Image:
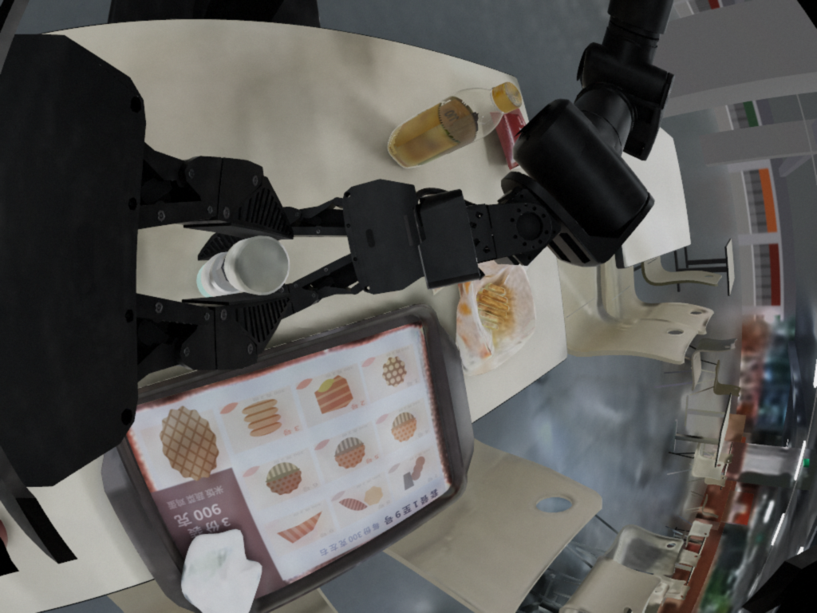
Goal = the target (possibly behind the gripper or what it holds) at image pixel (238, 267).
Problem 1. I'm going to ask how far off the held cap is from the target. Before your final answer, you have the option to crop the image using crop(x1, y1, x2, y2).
crop(180, 240, 280, 340)
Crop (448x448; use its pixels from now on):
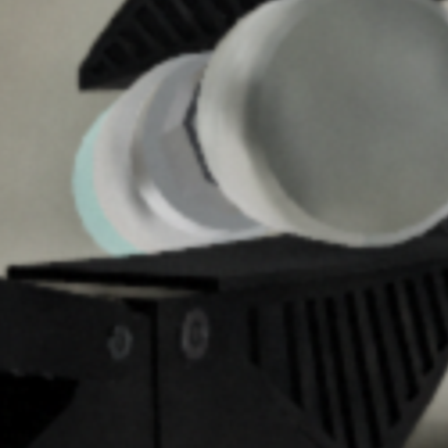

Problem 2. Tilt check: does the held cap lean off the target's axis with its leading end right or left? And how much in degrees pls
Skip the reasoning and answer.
left, 2°

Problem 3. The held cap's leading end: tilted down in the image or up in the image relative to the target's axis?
up

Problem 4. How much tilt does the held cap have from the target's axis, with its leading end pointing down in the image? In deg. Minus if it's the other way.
-7

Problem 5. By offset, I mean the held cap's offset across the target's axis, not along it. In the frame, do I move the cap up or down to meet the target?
up

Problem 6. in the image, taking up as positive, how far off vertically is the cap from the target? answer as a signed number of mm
-5.3 mm
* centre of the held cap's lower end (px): (312, 113)
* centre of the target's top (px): (260, 122)
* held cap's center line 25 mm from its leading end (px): (372, 113)
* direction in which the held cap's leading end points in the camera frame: [-0.64, -0.09, 0.77]
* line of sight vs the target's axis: 15°

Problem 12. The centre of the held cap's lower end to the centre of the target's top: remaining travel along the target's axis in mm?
Hard to tell when looking along the axis: about 30 to 59 mm. A look from the side would settle it.
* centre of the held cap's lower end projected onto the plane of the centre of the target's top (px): (230, 155)
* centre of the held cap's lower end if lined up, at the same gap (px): (349, 74)
